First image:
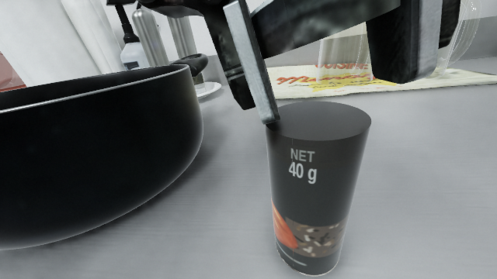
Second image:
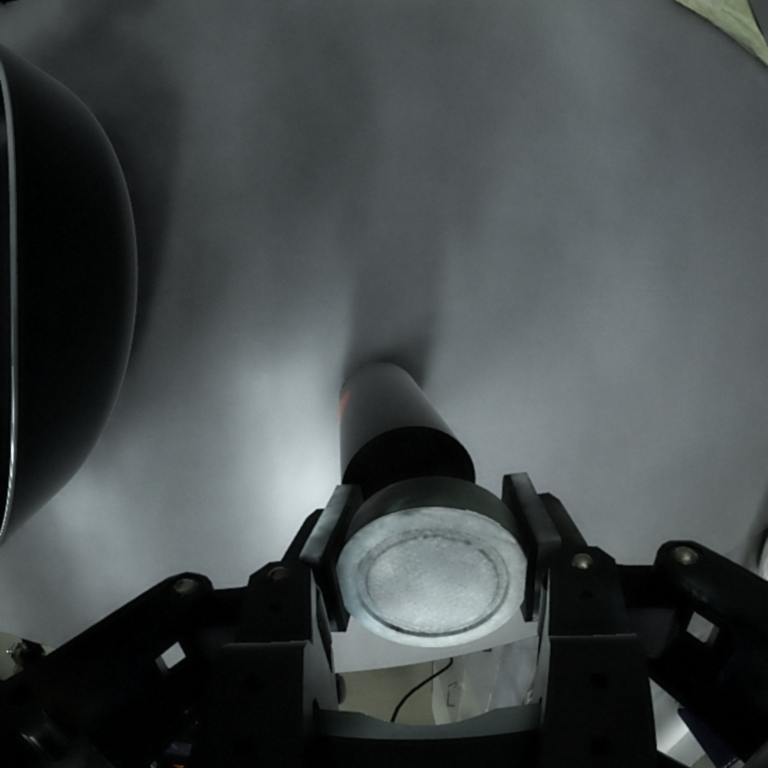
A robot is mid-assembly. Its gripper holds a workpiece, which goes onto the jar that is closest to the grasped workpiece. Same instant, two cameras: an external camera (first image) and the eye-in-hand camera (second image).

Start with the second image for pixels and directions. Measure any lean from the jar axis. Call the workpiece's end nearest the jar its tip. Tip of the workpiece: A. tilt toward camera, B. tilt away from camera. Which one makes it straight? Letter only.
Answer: A

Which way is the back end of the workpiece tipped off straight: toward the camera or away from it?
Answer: The back end is tipped toward the camera.

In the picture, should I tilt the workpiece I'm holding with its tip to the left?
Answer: Yes

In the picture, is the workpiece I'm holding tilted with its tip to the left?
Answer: No

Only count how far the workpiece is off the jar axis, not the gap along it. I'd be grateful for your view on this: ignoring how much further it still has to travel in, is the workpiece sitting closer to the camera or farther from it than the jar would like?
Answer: farther

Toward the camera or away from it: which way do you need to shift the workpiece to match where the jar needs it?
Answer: Toward
